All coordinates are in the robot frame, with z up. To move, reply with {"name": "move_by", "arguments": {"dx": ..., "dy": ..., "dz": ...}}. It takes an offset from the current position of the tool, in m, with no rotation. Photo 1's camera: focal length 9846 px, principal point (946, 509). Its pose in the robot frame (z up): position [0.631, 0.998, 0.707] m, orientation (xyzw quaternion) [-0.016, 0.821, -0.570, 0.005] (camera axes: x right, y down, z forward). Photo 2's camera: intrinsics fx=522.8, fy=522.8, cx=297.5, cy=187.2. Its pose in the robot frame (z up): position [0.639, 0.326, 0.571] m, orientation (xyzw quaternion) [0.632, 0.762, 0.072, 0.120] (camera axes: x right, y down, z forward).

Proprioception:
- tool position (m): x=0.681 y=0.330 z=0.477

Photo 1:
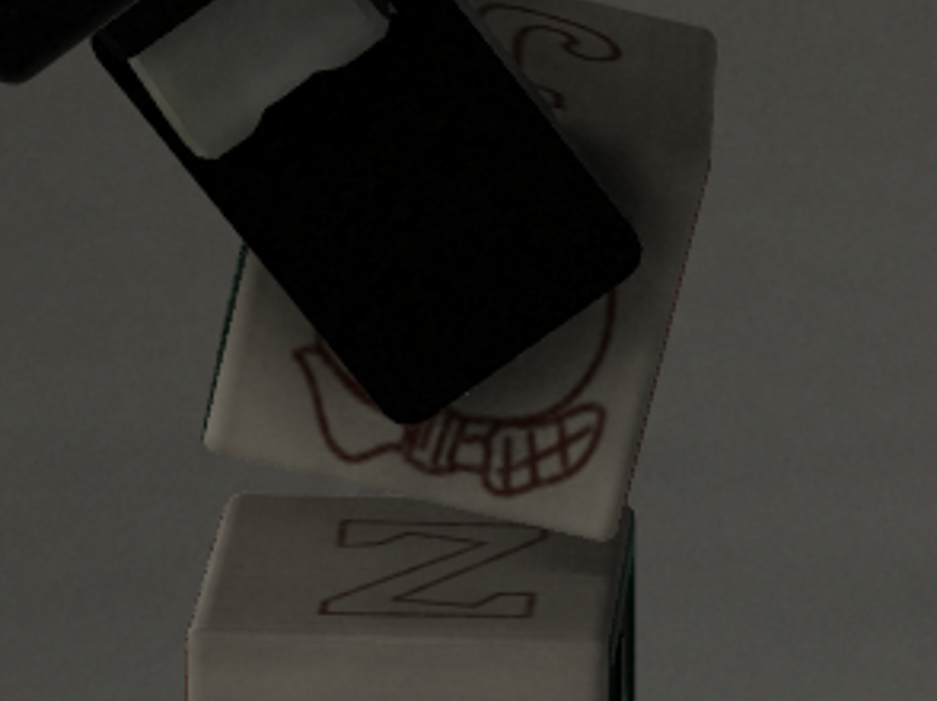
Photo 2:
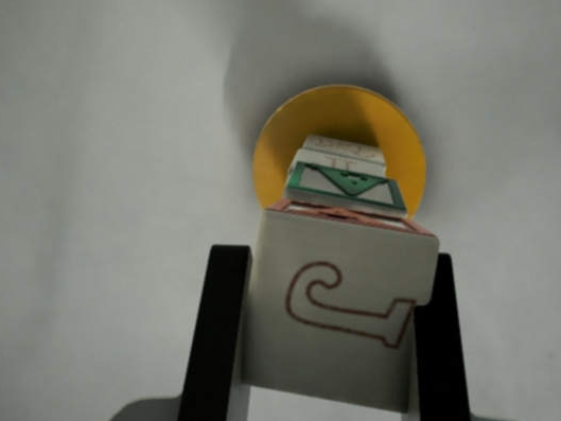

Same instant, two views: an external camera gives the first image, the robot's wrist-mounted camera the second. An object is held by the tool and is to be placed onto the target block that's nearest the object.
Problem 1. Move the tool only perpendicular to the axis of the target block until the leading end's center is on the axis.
{"name": "move_by", "arguments": {"dx": 0.000, "dy": 0.000, "dz": 0.000}}
